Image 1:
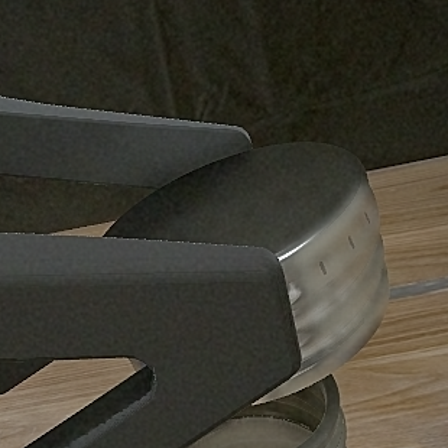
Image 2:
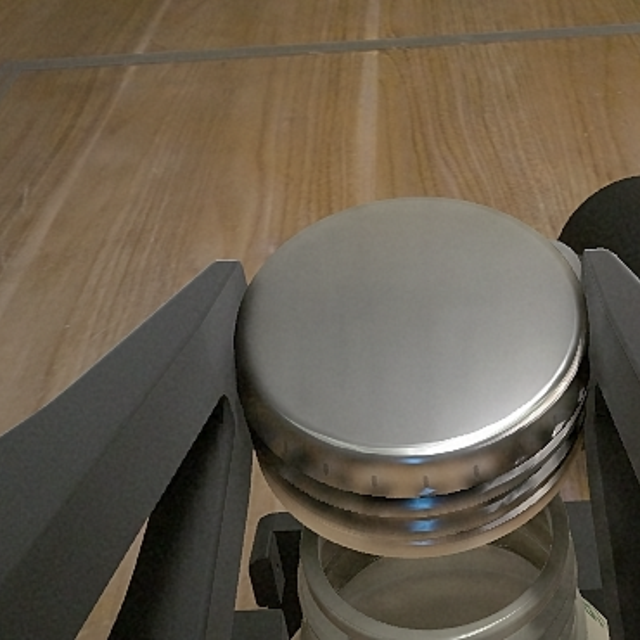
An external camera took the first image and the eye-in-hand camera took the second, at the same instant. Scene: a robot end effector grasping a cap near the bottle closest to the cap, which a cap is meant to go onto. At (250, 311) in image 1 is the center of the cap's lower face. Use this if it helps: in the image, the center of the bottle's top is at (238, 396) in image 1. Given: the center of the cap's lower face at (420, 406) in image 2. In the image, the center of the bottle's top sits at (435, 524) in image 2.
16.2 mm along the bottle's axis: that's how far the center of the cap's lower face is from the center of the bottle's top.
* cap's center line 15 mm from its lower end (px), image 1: (218, 223)
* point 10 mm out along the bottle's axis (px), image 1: (231, 350)
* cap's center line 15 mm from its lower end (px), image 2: (413, 321)
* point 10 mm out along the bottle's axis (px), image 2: (430, 467)
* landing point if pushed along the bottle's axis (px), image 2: (429, 501)
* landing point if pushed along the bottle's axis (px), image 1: (260, 390)

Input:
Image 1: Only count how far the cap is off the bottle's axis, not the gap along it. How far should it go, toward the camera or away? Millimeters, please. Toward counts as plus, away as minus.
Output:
+0.7 mm

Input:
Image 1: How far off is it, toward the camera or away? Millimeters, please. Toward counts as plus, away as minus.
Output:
-0.7 mm

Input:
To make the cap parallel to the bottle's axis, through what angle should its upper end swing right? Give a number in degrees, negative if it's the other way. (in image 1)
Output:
10.8

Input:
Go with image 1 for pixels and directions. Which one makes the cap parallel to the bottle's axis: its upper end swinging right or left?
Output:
right
